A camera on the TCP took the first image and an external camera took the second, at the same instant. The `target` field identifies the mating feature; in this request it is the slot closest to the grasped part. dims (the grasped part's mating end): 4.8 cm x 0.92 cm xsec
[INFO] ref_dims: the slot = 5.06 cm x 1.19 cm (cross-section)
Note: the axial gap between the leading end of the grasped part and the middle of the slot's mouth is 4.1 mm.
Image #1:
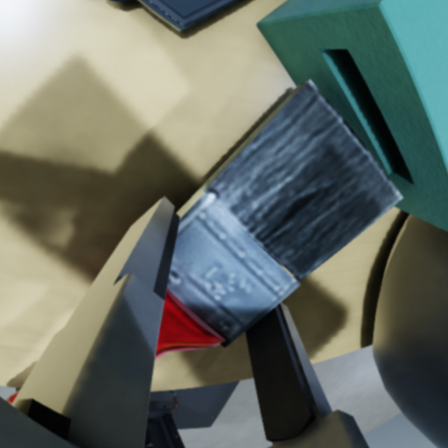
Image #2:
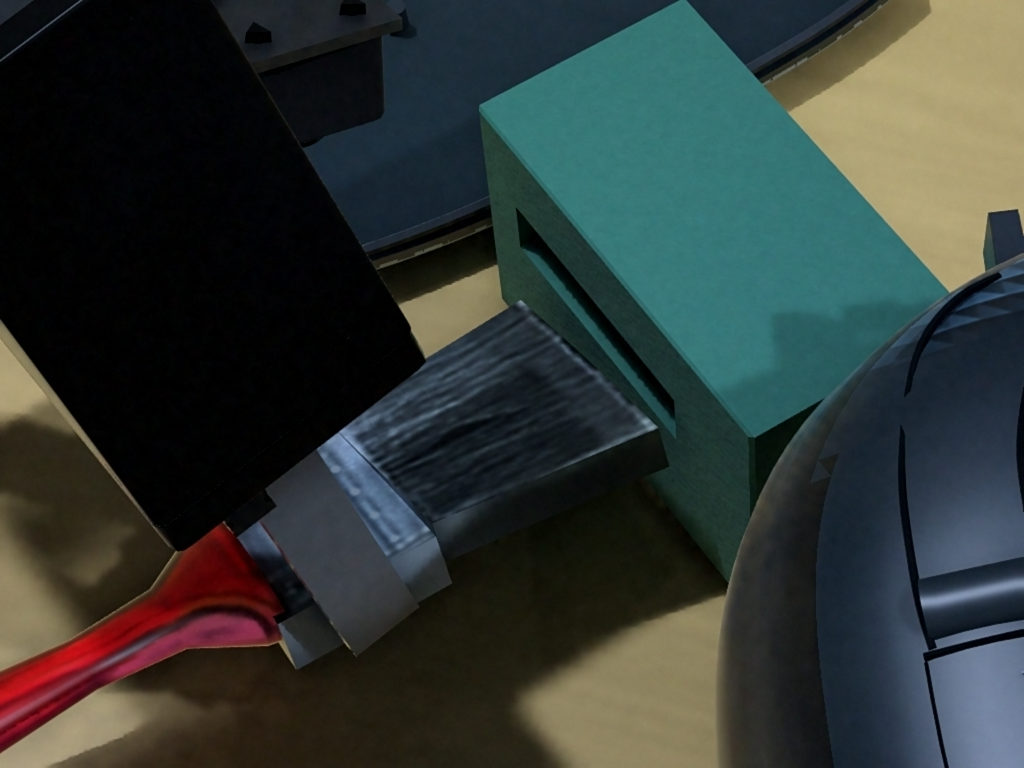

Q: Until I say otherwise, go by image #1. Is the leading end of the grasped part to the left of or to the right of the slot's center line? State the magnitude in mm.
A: 0.3 mm left
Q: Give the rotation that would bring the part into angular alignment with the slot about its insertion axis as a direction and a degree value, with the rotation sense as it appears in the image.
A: clockwise 18 deg
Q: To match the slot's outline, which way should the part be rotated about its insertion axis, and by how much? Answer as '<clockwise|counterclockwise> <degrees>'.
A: clockwise 18
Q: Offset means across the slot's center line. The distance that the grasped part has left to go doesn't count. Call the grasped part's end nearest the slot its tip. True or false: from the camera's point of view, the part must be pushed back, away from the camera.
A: False
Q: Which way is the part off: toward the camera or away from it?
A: Away from the camera, 9.7 mm.
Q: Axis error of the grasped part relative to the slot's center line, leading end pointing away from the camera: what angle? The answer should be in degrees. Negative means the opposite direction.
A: -1
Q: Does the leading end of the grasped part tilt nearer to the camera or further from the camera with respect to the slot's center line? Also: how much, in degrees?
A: 1° nearer
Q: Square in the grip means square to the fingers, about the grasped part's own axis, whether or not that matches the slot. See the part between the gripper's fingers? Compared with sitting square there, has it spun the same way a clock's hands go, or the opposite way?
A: It has spun the opposite way to a clock's hands, by 4°.
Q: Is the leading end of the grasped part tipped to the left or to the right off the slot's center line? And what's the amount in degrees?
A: 1° right
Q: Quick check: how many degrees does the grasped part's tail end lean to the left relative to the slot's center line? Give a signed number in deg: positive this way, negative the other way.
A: 1
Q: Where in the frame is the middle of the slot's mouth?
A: [373, 123]
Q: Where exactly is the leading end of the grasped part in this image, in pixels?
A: [354, 141]
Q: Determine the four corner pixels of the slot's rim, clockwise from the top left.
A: [319, 49], [347, 48], [415, 185], [389, 175]
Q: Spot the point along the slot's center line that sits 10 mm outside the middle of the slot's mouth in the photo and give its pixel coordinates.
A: [351, 147]
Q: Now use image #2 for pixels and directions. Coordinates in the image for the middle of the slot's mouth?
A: [594, 320]
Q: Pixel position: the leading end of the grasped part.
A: [594, 380]
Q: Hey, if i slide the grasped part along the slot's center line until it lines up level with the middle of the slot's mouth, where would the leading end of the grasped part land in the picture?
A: [614, 369]
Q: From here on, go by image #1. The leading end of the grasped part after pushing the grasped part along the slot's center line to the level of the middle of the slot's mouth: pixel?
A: [363, 132]
